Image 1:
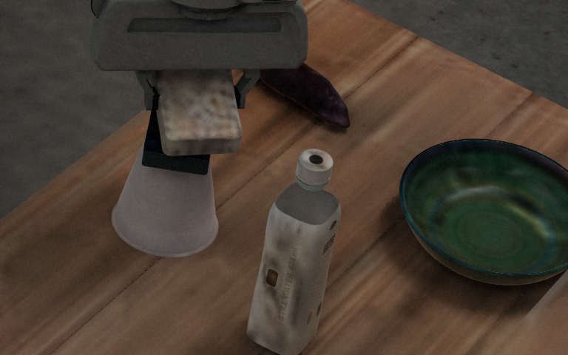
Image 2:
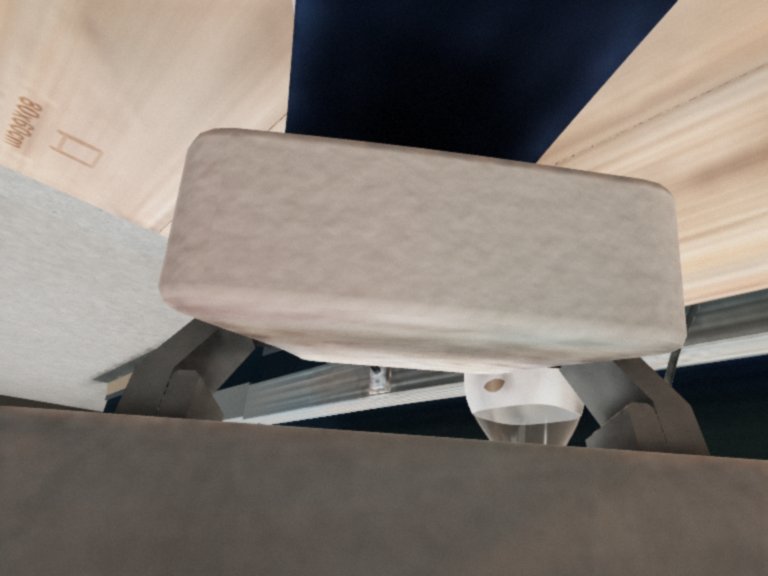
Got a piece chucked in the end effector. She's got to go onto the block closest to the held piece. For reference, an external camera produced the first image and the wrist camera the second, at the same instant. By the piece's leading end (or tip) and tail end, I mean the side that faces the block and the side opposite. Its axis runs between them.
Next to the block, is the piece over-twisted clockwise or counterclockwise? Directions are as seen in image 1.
counterclockwise
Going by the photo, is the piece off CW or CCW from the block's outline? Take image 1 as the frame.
It's off 14° CCW.
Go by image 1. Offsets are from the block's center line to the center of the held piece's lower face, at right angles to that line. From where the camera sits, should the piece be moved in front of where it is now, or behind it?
behind
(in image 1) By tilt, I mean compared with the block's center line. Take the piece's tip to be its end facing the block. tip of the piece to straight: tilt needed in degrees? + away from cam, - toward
-14°
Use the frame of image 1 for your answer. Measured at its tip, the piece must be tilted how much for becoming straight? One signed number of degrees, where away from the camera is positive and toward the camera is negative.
-14°
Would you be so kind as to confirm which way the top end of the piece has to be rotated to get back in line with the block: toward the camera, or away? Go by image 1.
Away
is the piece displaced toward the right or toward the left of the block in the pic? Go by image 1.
toward the right
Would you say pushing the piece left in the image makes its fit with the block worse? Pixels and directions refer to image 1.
No
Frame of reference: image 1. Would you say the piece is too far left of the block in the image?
No
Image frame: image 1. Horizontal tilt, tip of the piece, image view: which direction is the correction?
Right
